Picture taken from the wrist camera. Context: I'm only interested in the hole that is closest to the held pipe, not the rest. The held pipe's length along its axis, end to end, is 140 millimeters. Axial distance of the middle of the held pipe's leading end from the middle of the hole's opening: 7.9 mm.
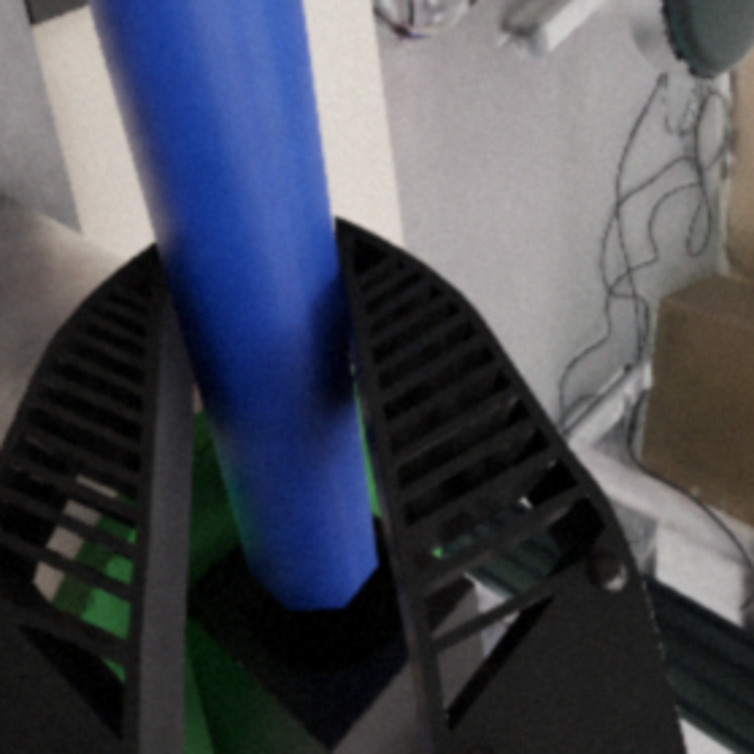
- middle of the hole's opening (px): (321, 591)
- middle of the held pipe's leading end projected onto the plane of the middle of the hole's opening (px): (318, 579)
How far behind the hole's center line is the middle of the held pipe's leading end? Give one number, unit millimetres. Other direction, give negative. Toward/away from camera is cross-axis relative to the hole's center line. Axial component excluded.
2
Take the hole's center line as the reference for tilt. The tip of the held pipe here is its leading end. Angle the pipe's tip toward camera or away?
toward
